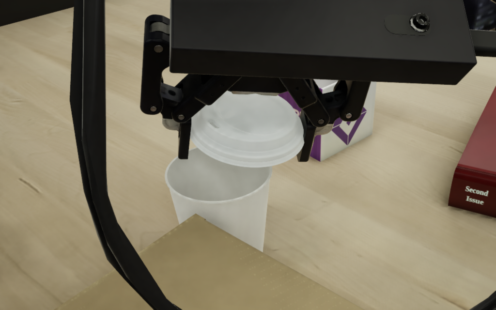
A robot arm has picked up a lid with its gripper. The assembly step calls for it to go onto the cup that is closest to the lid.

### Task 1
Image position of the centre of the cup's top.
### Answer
[218, 170]

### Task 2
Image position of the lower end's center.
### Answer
[246, 130]

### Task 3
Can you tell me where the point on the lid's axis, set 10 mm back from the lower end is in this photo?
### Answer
[248, 118]

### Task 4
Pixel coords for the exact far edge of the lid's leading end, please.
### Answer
[244, 98]

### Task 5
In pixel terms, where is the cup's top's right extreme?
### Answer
[272, 166]

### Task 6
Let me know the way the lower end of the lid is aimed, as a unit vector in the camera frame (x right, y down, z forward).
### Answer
[-0.11, 0.78, 0.61]

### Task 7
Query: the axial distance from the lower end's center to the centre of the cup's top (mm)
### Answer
24.4

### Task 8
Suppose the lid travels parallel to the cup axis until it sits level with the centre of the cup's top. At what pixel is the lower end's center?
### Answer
[248, 159]

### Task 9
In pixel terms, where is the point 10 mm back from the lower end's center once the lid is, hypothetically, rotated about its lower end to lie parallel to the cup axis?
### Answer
[245, 117]

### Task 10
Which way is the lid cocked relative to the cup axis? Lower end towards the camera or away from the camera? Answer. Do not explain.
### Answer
Away

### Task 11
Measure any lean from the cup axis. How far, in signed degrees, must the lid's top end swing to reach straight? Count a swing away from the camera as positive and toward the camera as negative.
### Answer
+6.4°

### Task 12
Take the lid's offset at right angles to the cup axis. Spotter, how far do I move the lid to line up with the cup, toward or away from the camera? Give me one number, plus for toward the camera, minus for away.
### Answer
+12.1 mm

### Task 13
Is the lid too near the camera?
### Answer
No

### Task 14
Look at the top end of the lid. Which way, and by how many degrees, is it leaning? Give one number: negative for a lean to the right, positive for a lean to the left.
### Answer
-8.6°

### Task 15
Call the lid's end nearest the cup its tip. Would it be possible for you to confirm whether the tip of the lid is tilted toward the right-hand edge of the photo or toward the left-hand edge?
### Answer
It is tilted toward the left-hand edge.

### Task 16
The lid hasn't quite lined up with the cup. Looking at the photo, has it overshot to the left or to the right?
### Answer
It has overshot to the right.

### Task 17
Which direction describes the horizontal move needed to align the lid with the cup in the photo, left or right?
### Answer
Left
